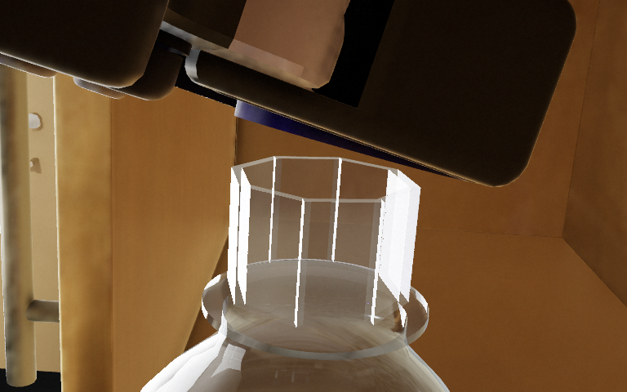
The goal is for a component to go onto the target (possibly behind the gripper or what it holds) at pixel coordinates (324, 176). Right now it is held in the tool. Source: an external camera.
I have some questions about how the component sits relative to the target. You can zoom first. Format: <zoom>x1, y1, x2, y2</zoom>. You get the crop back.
<zoom>150, 0, 530, 380</zoom>
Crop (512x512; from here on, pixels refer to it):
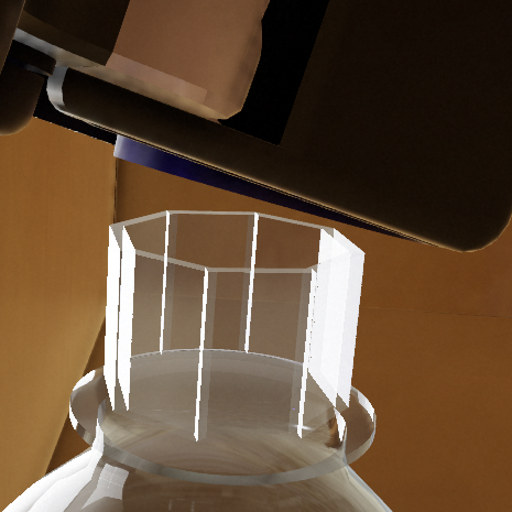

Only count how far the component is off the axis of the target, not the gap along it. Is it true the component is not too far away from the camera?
Yes

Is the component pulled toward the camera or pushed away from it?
pulled

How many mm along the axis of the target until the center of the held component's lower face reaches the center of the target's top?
5.0 mm

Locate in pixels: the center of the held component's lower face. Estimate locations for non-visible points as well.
(270, 199)

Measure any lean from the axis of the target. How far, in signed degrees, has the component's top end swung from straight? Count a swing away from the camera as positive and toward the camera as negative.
+11°

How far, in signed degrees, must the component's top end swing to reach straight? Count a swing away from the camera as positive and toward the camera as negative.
-11°

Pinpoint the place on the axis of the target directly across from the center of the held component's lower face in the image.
(238, 189)

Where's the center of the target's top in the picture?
(235, 238)

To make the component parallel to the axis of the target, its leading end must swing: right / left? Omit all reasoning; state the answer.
right

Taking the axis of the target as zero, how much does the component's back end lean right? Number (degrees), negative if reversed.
12

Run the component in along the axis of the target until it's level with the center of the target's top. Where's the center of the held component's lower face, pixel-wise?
(266, 250)

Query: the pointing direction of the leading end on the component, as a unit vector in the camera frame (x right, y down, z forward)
[-0.27, 0.96, 0.09]
